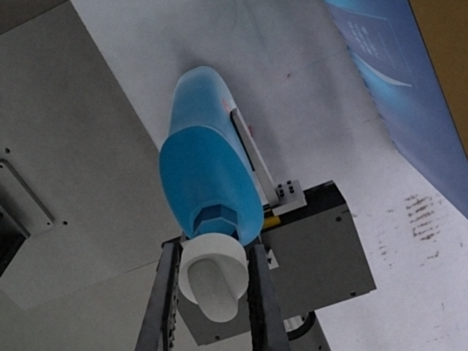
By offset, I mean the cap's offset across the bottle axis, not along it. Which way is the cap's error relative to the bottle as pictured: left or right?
Left
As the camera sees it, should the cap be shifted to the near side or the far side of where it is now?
the far side
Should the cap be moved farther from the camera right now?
Yes
